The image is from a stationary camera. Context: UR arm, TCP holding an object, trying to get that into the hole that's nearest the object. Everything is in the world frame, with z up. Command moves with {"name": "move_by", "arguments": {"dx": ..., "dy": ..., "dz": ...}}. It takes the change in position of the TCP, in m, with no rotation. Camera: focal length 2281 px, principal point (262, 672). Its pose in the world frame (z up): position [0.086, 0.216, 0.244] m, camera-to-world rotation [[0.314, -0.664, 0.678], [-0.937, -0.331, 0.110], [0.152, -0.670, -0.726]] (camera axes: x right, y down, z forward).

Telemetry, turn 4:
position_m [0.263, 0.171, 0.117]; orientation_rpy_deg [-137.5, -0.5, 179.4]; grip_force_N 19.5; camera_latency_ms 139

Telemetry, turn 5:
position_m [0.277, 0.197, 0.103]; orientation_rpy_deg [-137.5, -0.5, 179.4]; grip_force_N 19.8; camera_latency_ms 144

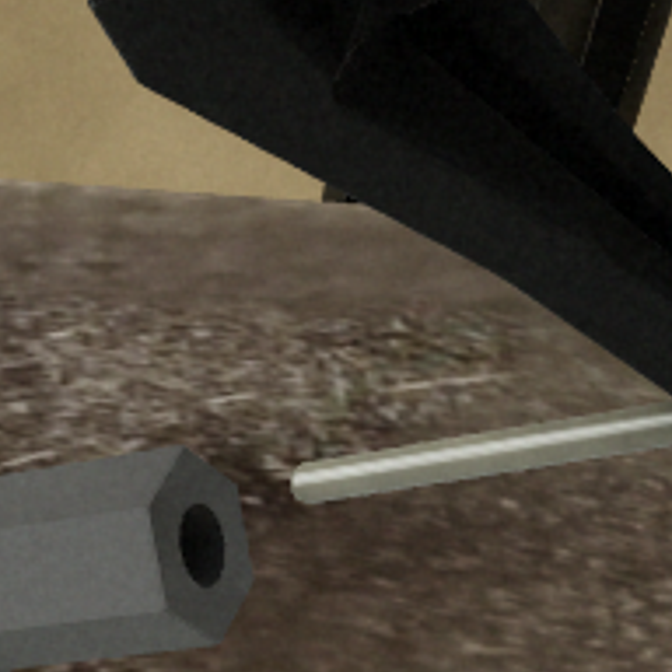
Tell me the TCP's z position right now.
0.103

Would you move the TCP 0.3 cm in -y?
{"name": "move_by", "arguments": {"dx": 0.000, "dy": -0.003, "dz": 0.000}}

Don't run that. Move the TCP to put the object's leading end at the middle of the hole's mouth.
{"name": "move_by", "arguments": {"dx": -0.005, "dy": 0.008, "dz": -0.009}}

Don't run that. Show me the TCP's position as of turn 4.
[0.263, 0.171, 0.117]
